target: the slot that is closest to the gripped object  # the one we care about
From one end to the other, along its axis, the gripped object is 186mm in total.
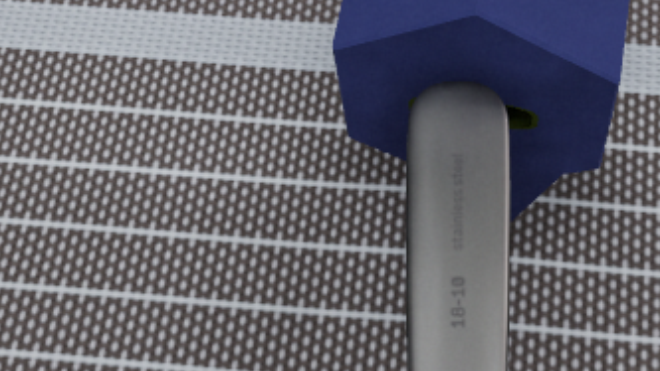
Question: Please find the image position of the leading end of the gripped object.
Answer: (458, 82)

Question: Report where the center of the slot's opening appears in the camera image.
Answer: (473, 113)

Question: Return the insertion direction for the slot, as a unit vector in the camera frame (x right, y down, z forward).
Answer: [0.15, -0.91, 0.37]

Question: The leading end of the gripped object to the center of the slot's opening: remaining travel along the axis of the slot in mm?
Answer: 0 mm

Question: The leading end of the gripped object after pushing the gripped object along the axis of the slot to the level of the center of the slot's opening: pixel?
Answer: (458, 81)

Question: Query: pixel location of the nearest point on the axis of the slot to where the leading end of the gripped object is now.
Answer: (473, 114)

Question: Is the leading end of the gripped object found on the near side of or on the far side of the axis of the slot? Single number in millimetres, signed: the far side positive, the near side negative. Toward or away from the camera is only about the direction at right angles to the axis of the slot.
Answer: -7

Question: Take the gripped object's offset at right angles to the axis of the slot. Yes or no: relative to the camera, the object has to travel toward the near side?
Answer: No

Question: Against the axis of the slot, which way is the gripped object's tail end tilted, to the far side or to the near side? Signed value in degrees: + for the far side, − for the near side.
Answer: -4

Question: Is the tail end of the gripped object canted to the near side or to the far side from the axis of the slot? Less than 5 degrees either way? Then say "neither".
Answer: neither

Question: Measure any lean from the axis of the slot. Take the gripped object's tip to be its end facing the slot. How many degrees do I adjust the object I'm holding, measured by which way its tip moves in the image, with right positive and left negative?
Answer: 8°

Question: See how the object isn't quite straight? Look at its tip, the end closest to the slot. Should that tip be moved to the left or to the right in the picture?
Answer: Right

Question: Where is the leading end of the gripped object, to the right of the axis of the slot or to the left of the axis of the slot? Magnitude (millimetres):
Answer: 3 mm left

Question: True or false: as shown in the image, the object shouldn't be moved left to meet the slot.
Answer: True
